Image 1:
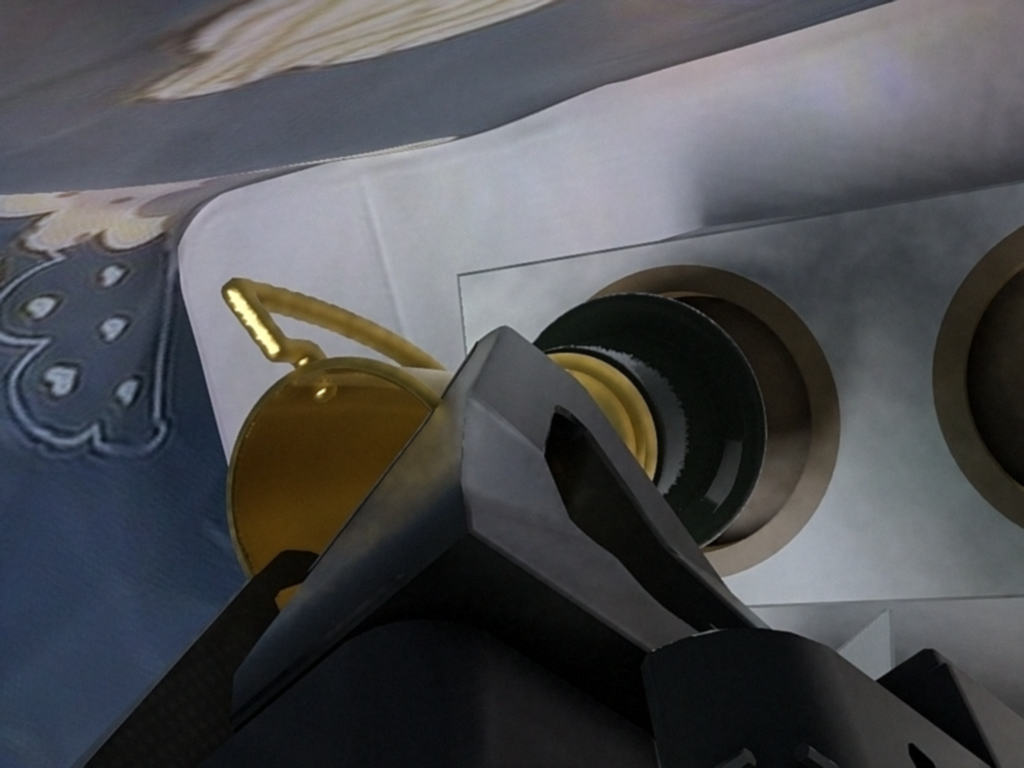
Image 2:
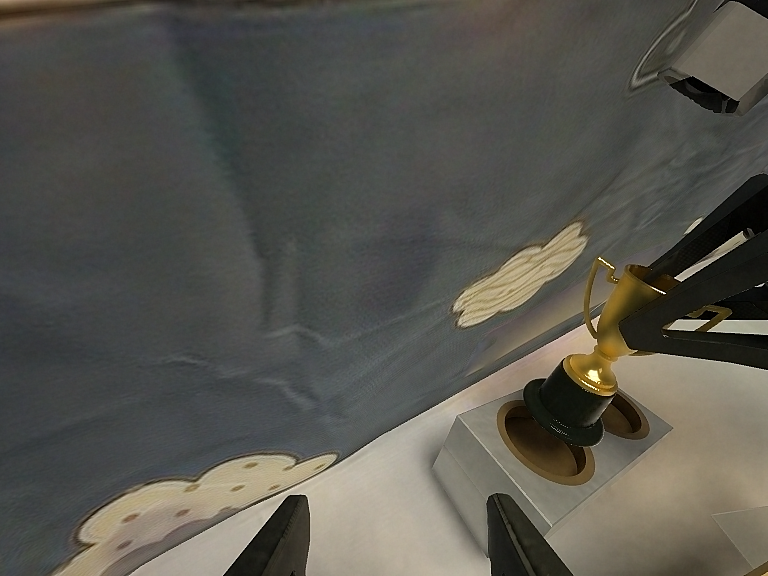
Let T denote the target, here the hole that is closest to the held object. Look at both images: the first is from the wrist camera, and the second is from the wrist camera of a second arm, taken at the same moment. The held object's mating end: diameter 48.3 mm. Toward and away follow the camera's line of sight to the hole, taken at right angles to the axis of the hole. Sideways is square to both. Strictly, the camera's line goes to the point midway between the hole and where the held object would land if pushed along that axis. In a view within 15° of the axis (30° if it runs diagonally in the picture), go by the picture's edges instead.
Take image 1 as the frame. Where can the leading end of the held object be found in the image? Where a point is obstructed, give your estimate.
[631, 428]
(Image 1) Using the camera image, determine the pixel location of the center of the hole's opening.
[677, 423]
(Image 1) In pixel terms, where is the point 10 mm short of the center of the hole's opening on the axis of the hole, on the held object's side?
[663, 424]
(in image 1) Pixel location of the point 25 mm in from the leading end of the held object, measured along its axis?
[582, 442]
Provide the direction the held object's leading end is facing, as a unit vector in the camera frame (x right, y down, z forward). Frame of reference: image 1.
[0.41, -0.05, 0.91]
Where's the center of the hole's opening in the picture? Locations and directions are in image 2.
[544, 437]
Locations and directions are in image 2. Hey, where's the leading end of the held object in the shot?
[561, 410]
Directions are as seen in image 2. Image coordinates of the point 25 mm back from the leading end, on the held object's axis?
[582, 383]
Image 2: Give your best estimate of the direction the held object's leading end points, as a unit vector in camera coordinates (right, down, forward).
[-0.22, 0.82, 0.52]
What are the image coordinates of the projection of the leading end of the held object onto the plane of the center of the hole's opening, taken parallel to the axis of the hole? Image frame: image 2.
[543, 438]
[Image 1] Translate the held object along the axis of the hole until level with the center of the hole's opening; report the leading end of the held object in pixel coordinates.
[671, 424]
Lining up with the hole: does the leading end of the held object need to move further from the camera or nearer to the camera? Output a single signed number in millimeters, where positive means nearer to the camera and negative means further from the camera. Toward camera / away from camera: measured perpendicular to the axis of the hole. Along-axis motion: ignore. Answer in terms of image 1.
1.3
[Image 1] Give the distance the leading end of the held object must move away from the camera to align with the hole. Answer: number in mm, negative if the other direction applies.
-1.3
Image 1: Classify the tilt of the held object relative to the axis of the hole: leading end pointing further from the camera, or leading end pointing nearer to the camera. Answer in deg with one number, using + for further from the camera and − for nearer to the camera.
-1
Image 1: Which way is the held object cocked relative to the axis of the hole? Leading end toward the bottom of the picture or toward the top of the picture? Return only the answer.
Up
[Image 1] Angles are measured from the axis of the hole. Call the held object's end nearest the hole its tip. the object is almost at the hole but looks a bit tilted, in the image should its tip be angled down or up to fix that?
its tip should be angled down.
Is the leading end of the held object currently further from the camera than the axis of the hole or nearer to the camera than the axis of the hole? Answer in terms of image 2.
Nearer
